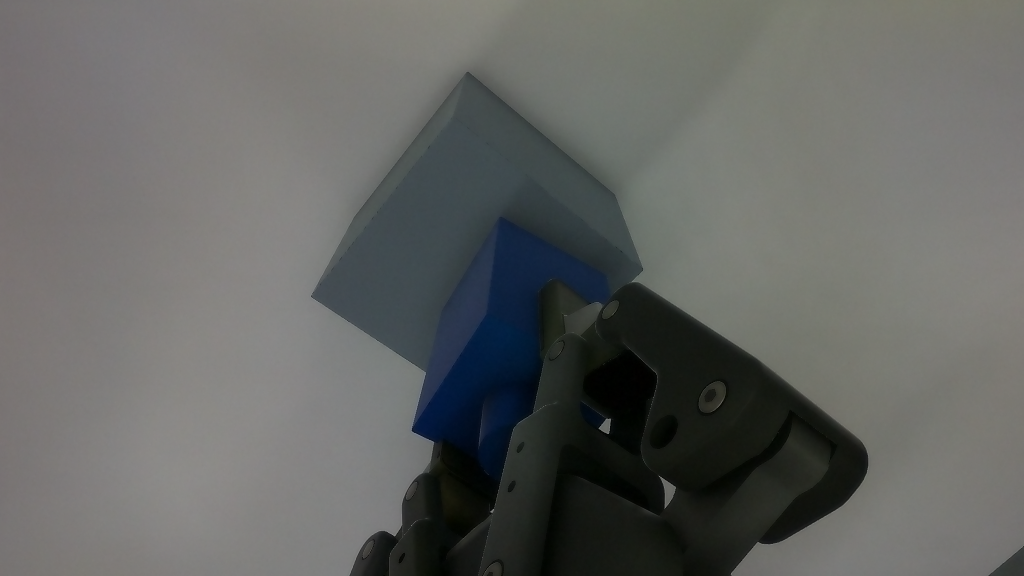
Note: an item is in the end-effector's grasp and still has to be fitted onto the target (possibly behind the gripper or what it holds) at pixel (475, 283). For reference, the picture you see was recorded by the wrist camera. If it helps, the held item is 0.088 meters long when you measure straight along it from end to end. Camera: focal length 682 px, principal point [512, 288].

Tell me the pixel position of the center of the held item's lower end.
[522, 293]

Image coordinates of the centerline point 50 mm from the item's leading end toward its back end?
[519, 370]

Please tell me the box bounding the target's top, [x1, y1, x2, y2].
[309, 114, 645, 417]

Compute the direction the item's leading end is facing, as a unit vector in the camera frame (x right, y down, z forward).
[0.03, -0.45, 0.89]

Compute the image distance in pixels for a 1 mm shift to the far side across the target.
2.3

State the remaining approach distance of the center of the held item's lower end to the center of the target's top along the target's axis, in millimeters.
9 mm

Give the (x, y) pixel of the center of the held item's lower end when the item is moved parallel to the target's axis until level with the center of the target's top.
[522, 282]

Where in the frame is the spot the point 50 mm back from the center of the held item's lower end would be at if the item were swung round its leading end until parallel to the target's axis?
[524, 372]

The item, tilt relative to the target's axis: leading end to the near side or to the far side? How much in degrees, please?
far side, 1.0°

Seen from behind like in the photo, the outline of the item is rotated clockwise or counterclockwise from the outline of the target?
counterclockwise

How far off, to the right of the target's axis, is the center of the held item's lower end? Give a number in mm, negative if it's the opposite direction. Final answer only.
18

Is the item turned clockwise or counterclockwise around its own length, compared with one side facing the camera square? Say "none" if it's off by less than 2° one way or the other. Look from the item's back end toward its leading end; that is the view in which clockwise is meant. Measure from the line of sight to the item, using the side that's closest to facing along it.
clockwise

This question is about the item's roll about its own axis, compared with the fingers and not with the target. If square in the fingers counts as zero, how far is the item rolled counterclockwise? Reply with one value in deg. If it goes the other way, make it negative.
9.2

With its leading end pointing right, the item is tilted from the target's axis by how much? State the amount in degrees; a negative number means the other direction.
1.7

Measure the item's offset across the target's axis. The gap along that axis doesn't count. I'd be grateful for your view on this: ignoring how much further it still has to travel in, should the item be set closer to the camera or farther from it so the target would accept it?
farther

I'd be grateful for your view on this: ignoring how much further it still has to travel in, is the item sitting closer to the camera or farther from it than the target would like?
closer
